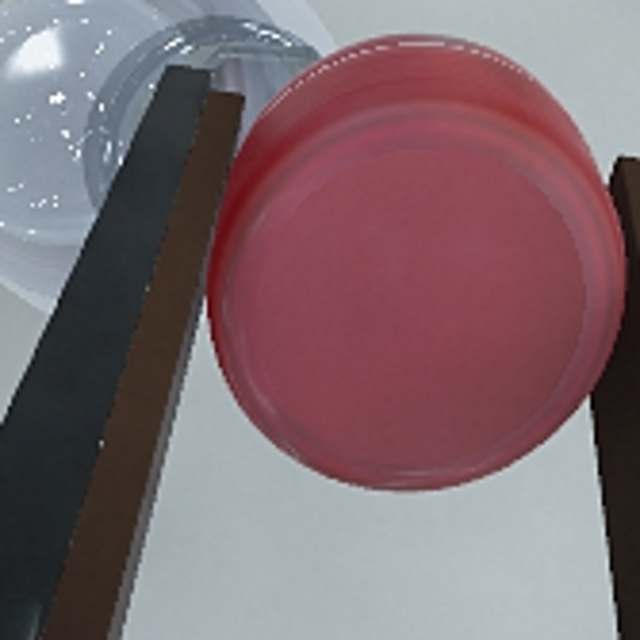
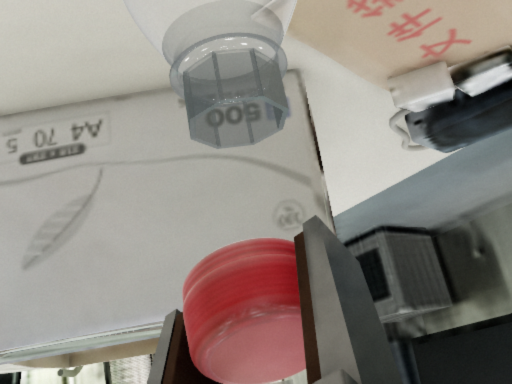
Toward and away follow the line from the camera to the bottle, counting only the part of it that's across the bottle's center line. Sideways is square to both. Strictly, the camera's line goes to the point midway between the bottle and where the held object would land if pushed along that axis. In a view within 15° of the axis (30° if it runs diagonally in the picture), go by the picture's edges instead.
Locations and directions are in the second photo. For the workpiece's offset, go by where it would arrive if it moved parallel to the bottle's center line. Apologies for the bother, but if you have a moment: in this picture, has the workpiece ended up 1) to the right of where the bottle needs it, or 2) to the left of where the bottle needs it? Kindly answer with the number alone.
2

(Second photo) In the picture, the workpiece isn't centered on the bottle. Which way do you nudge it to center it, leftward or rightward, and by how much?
Rightward, 3.9 mm

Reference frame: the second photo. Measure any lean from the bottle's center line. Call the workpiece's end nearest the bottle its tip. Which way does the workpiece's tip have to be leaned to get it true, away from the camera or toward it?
Toward

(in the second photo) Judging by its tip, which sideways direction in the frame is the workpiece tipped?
Left
